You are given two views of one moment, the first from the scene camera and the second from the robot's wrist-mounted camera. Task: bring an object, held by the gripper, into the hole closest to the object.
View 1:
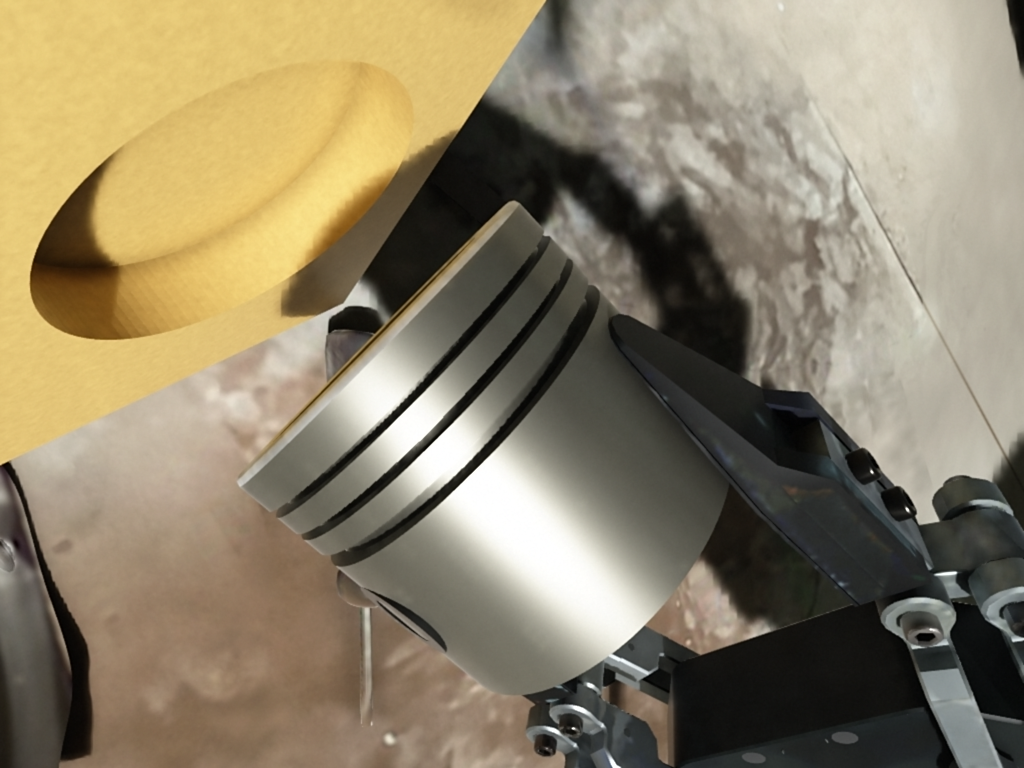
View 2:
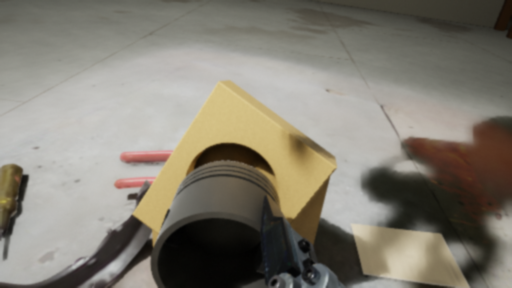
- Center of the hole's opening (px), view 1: [251, 218]
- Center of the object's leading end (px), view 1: [377, 334]
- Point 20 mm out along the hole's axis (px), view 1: [328, 320]
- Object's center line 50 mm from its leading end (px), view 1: [584, 531]
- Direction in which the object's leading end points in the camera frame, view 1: [-0.69, -0.69, -0.22]
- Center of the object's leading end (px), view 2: [227, 207]
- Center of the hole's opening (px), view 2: [230, 189]
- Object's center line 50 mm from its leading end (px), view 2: [218, 269]
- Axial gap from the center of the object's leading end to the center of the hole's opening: 25.9 mm
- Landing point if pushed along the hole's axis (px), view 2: [237, 192]
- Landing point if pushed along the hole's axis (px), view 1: [279, 206]
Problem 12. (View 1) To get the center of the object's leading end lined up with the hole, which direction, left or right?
Left
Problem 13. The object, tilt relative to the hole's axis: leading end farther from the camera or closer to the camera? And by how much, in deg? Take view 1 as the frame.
Closer, 11°
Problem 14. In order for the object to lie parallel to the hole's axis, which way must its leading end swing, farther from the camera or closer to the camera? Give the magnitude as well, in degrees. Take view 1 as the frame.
Farther, 11°
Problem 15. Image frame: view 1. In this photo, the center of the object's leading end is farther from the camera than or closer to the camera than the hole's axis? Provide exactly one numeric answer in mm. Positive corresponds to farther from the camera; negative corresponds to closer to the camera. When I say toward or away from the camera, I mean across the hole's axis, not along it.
1.6
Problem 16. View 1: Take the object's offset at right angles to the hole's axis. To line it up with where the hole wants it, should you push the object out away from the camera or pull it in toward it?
Pull in
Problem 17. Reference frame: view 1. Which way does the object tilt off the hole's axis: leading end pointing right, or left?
Left
